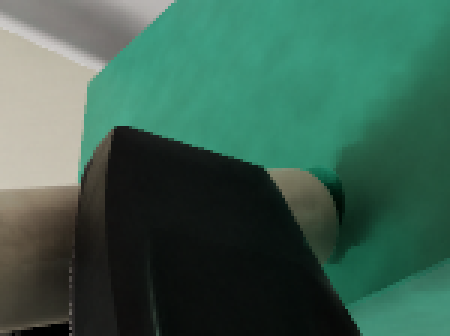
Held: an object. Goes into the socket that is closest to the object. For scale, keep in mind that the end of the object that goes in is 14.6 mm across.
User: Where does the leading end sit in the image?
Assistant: (305, 220)
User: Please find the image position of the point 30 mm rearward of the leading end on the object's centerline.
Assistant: (126, 245)
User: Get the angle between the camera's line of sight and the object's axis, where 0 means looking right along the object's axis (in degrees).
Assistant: 43 degrees
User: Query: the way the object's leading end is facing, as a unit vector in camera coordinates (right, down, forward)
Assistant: [0.68, 0.00, 0.73]
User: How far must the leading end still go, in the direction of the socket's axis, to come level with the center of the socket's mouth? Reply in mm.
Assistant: 2.5 mm
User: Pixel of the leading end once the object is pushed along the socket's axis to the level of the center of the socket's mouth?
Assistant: (319, 225)
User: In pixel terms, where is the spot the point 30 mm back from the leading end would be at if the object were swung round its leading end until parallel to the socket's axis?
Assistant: (111, 150)
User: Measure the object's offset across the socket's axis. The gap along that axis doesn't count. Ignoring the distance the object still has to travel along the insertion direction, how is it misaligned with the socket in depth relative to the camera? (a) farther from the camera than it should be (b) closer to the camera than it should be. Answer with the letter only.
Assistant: b
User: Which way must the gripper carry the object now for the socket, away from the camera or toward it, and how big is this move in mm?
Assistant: Away from the camera, 3.2 mm.
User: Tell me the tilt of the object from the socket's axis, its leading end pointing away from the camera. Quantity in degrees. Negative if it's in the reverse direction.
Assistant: +15
